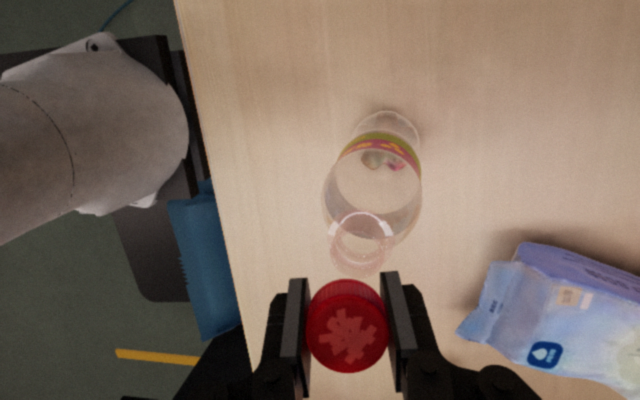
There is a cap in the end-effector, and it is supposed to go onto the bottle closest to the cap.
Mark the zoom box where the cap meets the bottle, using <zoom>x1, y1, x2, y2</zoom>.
<zoom>230, 190, 440, 400</zoom>
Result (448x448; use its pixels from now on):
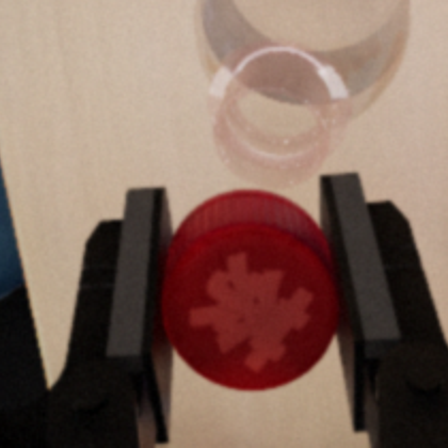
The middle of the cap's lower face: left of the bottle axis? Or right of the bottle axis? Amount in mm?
Right, 1.8 mm
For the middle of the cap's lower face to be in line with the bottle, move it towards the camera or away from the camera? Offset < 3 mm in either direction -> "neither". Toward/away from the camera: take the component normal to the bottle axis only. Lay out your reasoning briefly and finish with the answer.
Leading end at [248, 268], bottle at [270, 138]
Gap along the axis ≈ 35.0 mm
Pushed straight on, it lands at [271, 168]
Its miss has a component of 28.0 px away from the camera
Scale that way ≈ 4.06 px/mm
Offset = 28.0 / 4.06 = 6.9 mm
Answer: Towards
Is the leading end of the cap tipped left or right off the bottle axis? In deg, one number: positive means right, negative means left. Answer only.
-6
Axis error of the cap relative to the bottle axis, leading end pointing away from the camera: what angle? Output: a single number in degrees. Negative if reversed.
+15
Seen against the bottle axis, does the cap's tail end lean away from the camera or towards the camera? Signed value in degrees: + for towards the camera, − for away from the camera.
+15
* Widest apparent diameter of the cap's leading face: 165 px
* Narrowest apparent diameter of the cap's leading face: 156 px
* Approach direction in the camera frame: [0.20, -0.35, 0.91]
